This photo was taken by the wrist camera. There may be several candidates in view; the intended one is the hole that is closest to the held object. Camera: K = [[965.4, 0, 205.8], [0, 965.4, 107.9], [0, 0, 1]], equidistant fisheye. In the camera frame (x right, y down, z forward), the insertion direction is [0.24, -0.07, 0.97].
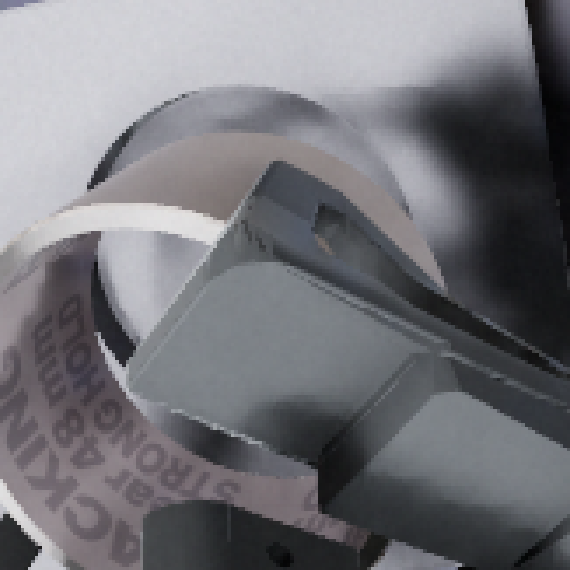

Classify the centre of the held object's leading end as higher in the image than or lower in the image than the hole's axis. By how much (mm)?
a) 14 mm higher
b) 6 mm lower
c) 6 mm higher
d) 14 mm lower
b
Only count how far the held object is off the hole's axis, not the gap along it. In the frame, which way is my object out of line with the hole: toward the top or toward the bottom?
bottom
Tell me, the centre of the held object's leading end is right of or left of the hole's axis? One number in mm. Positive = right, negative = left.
9
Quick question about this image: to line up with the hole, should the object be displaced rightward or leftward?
It should be displaced leftward.
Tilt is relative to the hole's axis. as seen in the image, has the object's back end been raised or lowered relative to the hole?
it's been lowered.
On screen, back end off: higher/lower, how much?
Lower, 9°
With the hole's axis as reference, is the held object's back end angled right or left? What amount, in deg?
7° left
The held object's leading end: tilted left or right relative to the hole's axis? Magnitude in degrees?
7° right
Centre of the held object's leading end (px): (252, 325)
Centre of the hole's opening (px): (240, 261)
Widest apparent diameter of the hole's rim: 348 px
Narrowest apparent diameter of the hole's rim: 331 px
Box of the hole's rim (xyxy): [76, 86, 416, 424]
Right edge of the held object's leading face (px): (453, 346)
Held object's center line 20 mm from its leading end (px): (219, 367)
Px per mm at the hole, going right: 4.1
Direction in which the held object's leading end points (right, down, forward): [0.36, -0.21, 0.91]
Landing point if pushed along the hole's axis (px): (278, 289)
